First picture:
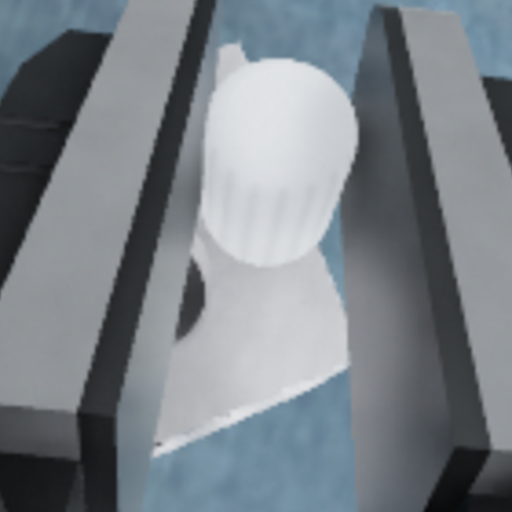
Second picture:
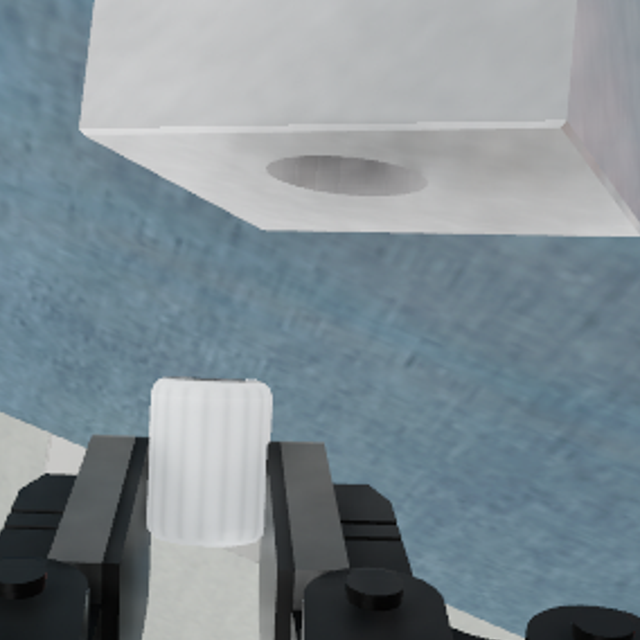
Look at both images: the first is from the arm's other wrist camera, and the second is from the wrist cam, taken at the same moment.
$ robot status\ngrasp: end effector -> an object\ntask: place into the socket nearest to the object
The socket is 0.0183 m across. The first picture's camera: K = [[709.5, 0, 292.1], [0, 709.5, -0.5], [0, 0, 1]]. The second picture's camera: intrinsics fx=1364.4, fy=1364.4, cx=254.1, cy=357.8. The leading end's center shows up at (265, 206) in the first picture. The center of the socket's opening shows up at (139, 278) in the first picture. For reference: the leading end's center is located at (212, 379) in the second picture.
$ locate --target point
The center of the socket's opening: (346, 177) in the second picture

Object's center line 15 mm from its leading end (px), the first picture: (279, 134)
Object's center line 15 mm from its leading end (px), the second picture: (206, 510)
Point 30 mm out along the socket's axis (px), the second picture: (319, 439)
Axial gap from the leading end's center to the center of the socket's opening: 24.3 mm
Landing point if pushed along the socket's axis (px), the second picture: (235, 171)
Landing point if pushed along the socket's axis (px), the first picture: (239, 265)

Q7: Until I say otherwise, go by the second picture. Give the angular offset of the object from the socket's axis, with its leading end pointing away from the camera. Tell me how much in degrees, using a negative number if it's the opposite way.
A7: -6

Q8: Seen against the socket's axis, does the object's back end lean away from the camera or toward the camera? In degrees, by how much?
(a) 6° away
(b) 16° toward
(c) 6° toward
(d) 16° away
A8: a

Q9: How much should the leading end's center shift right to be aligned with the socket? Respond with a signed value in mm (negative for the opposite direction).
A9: 12.8

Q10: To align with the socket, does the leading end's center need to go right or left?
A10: Right

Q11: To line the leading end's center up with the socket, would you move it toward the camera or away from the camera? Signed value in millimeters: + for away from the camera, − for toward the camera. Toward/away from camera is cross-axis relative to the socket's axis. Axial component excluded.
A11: -2.9

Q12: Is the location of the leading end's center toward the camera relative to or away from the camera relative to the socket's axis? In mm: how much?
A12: Away, 2.9 mm

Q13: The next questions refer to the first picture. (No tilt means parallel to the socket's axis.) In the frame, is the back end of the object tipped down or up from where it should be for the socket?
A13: up

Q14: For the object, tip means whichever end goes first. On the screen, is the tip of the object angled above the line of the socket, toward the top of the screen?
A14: No
